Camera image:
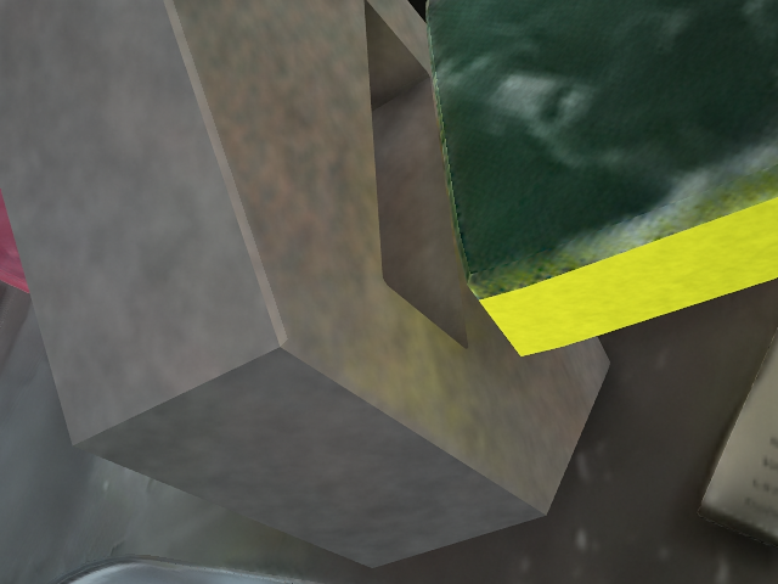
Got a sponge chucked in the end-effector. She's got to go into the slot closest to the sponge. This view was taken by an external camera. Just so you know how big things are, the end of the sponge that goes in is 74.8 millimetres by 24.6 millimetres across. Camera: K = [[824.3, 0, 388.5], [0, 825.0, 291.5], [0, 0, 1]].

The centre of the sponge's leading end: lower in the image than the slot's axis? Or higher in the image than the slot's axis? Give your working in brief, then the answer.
Leading end at [463, 163], slot at [411, 157]
Gap along the axis ≈ 9.8 mm
Pushed straight in, it lands at [419, 187]
Its miss has a component of 29.9 px toward the bottom of the picture
Scale that way ≈ 5.28 px/mm
Offset = 29.9 / 5.28 = 5.7 mm
Answer: lower

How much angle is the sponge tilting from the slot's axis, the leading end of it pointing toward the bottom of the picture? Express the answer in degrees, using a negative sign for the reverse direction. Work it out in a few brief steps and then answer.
Leading end at [463, 163]
50 mm back along its center line: [742, 46]
If it were straight, that would be at [733, 19]
The difference has a component of 29.1 px toward the bottom of the picture
At about 6.25 px/mm, that's 29.1 / 6.25 = 4.7 mm
Its rear end leans asin(4.7 / 50) = 5° that way, so its leading end points toward the top of the picture
Answer: -5

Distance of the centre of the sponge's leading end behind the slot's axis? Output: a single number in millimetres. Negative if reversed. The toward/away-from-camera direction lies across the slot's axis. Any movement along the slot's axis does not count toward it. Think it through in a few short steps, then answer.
Leading end at [463, 163], slot at [411, 157]
Gap along the axis ≈ 9.8 mm
Pushed straight in, it lands at [419, 187]
Its miss has a component of 6.2 px toward the viewer
Scale that way ≈ 1.82 px/mm
Offset = 6.2 / 1.82 = 3.4 mm
Answer: -3.4

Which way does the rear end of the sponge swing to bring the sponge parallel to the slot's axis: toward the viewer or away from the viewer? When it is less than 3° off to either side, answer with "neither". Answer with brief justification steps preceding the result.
If it were straight, the sponge would be seen about 73° from end-on
It's seen about 78° from end-on
Its rear end leans 78 - 73 = 5° away from the viewer, so its leading end points toward the viewer
Answer: toward

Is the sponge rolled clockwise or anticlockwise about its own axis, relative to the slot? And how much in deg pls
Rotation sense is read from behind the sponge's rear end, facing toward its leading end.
1° clockwise

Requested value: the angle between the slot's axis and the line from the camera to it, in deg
70
